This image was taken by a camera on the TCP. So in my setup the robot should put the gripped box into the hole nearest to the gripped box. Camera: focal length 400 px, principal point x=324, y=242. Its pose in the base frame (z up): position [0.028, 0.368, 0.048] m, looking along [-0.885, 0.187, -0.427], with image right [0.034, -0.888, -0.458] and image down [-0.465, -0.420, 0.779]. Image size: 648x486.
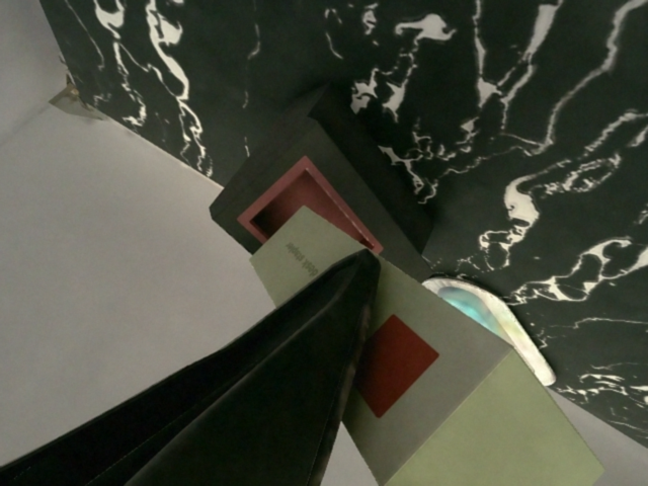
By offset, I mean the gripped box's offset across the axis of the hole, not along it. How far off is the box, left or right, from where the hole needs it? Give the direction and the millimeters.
7.6 mm left
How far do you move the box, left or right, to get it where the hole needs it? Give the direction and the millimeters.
7.6 mm right
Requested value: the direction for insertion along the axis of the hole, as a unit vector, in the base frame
[-0.60, 0.61, -0.52]
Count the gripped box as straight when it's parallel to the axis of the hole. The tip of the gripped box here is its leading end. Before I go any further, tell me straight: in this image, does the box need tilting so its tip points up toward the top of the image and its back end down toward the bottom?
Yes
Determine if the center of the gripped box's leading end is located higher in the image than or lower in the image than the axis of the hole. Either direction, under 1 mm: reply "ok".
Lower
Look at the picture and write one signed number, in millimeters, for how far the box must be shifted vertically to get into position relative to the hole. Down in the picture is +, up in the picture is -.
-6.9 mm
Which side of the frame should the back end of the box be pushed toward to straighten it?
Left
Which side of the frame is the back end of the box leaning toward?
Right
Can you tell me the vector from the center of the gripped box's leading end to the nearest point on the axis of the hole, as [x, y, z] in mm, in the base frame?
[4.1, -3.4, -8.7]
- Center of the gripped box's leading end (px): x=316, y=271
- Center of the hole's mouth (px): x=316, y=235
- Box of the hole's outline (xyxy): [248, 167, 374, 293]
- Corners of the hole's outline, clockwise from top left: x=248, y=221, x=307, y=167, x=374, y=246, x=324, y=293
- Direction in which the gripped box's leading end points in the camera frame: [-0.36, -0.30, 0.89]
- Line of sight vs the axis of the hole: 29 degrees
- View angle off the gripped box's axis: 30 degrees
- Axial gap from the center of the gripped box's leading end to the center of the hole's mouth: 23.3 mm
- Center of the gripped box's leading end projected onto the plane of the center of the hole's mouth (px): x=301, y=250
